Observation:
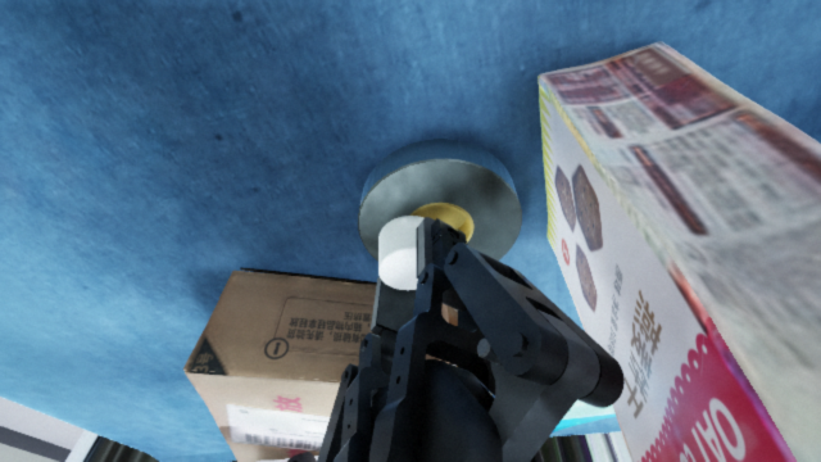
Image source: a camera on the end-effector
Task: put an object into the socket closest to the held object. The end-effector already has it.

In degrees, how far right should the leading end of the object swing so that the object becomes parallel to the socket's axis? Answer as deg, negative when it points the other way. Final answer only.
7

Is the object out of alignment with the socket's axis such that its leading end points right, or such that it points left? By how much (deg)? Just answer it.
7° left
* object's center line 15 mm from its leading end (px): (411, 257)
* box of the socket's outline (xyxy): [407, 205, 471, 251]

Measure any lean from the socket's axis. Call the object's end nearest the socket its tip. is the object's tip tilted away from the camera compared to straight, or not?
no

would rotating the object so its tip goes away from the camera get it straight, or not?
yes
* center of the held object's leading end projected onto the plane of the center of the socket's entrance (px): (408, 230)
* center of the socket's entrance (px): (439, 229)
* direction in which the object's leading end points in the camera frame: [-0.11, -0.71, 0.69]
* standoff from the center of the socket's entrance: 4.6 mm
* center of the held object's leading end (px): (408, 236)
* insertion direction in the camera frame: [0.02, -0.68, 0.73]
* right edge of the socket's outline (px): (471, 229)

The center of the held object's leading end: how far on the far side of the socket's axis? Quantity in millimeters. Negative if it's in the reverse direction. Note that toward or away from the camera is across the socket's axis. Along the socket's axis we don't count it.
0.2
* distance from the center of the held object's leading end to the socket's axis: 16.6 mm
